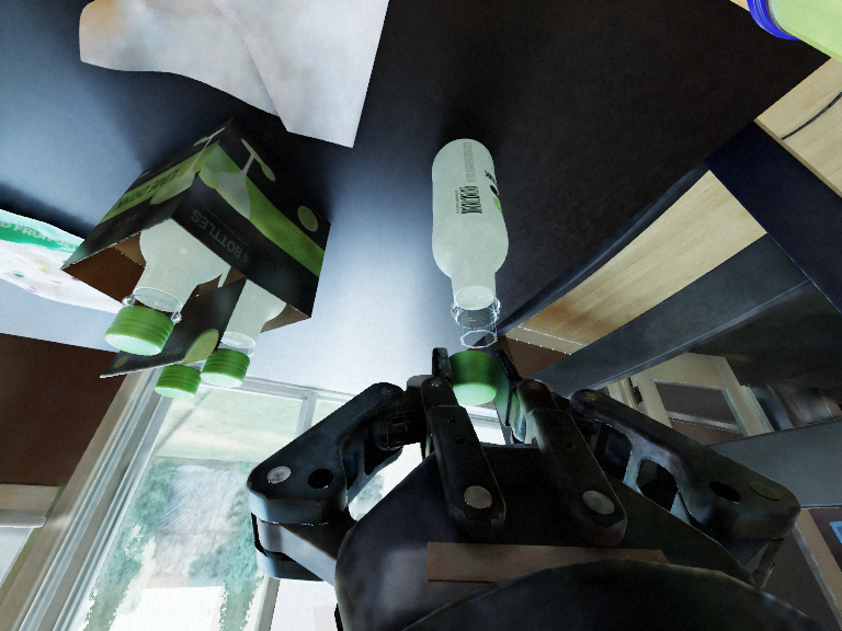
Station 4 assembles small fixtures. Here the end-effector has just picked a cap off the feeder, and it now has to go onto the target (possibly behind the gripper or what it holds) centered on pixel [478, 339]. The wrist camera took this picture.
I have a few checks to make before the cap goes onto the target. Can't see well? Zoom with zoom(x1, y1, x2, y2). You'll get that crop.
zoom(430, 310, 550, 430)
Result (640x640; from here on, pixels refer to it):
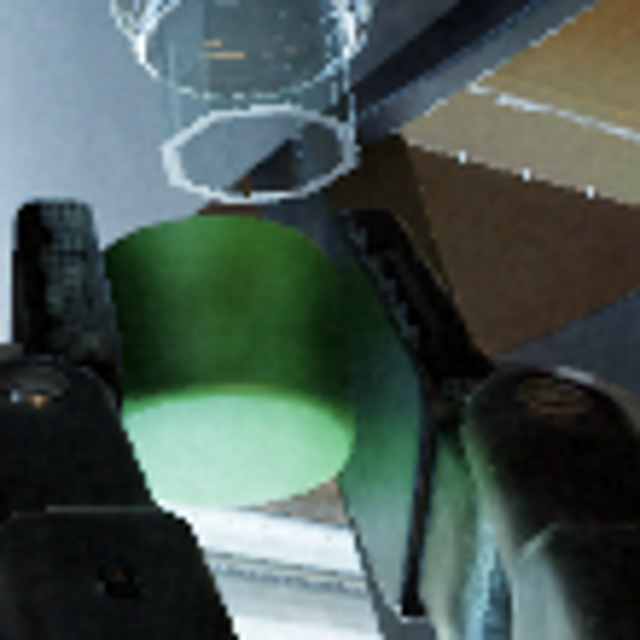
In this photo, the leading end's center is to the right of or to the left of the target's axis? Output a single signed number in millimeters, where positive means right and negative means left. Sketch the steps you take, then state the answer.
Leading end at [207, 284], target at [260, 155]
Gap along the axis ≈ 13.9 mm
Pushed straight on, it lands at [198, 159]
Its miss has a component of 62.3 px left
Scale that way ≈ 10.02 px/mm
Offset = 62.3 / 10.02 = 6.2 mm
Answer: -6.2
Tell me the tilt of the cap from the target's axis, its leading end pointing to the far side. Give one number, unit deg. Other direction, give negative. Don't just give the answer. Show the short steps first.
If it were straight, the cap would be seen about 65° from end-on
It's seen about 59° from end-on
Its back end leans 65 - 59 = 6° to the near side, so its leading end points to the far side
Answer: 6
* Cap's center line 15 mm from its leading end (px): [219, 426]
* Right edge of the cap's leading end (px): [341, 275]
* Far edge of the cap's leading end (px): [214, 349]
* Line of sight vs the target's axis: 61°
